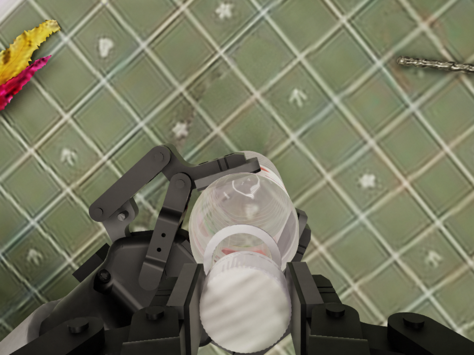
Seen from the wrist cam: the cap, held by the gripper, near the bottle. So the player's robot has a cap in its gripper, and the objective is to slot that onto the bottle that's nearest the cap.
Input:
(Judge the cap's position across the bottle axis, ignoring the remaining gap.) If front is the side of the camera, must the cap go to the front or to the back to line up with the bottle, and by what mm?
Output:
To the front, 2.4 mm.
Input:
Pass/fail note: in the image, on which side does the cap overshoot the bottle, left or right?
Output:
Right
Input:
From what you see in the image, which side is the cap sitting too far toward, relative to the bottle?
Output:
The right
